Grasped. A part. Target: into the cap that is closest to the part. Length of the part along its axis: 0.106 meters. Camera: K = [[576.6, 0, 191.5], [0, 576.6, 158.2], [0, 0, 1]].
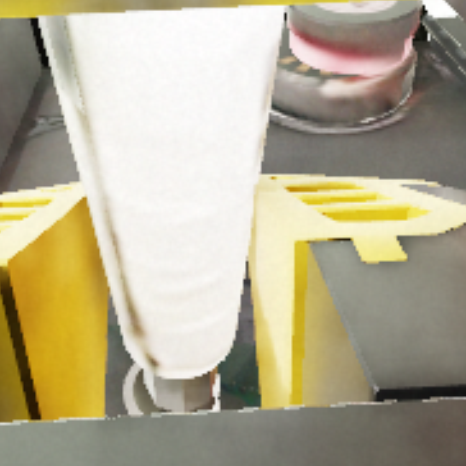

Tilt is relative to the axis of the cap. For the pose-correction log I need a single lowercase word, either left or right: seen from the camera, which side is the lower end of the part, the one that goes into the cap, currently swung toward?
left

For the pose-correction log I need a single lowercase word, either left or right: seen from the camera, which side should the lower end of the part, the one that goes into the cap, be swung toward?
right

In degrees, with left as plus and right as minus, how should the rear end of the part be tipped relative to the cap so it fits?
+2.7°

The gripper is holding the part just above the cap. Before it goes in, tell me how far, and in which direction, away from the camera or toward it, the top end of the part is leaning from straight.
5.9 degrees, toward the camera

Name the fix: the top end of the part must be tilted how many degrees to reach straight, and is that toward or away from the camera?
5.9 degrees away from the camera

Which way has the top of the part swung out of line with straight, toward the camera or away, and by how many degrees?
Toward the camera, 5.9°

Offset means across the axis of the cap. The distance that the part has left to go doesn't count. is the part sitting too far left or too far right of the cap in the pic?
too far right

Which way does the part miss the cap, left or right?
right

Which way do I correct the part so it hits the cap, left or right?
left
